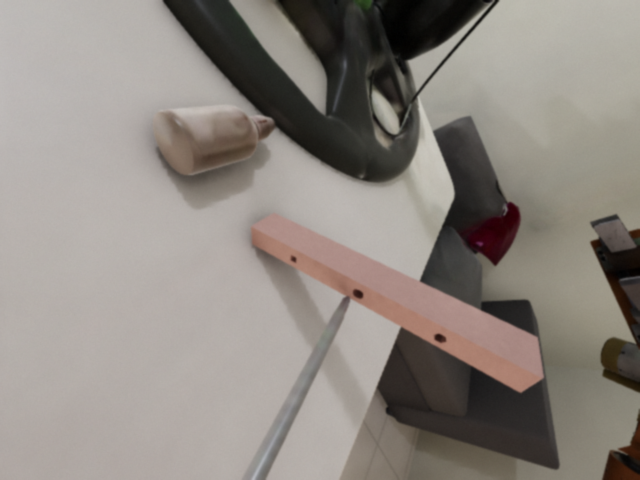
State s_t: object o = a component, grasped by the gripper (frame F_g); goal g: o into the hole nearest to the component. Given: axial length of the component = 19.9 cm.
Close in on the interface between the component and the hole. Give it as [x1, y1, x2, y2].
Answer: [310, 250, 410, 350]
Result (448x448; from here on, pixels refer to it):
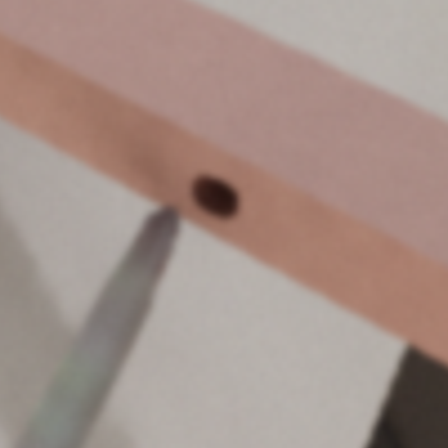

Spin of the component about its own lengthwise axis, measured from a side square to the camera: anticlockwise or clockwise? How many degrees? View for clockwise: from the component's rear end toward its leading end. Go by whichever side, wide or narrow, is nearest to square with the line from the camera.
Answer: Unclear from this view: probably between 4.0° clockwise and 32.0° anticlockwise. A closer look or another angle would help.

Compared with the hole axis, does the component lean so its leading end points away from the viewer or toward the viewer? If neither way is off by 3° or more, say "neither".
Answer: away

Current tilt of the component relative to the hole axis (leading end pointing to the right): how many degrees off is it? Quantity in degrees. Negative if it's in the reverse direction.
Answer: -4.8

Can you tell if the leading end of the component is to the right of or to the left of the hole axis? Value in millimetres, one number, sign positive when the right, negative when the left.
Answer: -3.3

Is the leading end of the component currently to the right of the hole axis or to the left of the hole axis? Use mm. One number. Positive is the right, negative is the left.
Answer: -3.3

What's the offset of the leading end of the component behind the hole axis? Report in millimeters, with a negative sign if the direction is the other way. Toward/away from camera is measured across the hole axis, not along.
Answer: 5.0

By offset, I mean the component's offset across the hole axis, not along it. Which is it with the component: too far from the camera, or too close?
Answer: Too far from the camera, 5.0 mm.
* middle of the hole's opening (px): (215, 197)
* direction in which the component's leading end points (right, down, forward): [0.40, -0.39, 0.83]
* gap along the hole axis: 1.3 mm
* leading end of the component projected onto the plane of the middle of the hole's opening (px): (177, 203)
